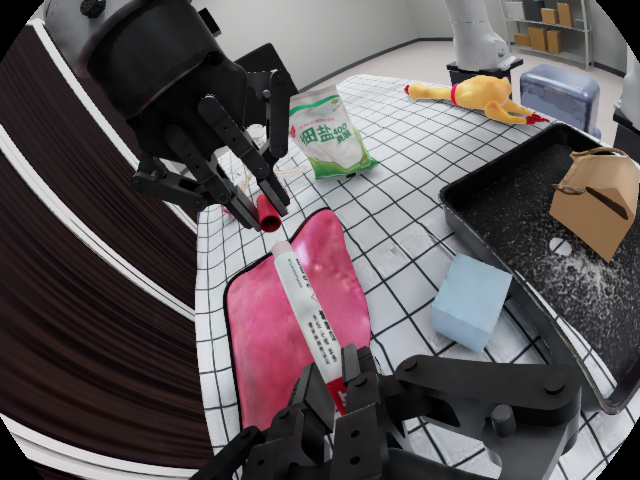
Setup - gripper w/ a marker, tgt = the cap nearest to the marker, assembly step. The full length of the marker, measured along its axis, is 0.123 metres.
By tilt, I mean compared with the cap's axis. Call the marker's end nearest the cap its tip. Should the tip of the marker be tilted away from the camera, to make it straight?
Yes
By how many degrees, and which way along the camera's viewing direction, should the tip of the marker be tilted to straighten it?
14° away from the camera
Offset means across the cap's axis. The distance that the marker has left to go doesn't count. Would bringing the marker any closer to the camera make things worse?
Yes
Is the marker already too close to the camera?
Yes
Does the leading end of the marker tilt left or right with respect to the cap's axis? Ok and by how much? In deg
Left, 5 degrees
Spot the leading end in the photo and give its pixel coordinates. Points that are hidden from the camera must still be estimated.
(277, 240)
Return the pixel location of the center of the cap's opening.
(270, 224)
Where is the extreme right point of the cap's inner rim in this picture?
(279, 221)
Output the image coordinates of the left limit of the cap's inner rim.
(261, 226)
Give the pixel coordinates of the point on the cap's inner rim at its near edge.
(268, 216)
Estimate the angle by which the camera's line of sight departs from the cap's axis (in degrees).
36 degrees
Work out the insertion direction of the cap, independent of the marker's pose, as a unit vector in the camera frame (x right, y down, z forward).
[-0.31, -0.61, 0.73]
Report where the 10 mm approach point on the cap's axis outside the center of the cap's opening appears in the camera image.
(272, 232)
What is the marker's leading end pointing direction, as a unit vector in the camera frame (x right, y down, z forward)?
[-0.40, -0.75, 0.53]
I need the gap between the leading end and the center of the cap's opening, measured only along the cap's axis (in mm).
25 mm
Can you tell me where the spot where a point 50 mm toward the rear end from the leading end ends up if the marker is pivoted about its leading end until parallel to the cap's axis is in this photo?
(295, 300)
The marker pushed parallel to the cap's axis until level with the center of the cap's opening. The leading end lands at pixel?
(271, 219)
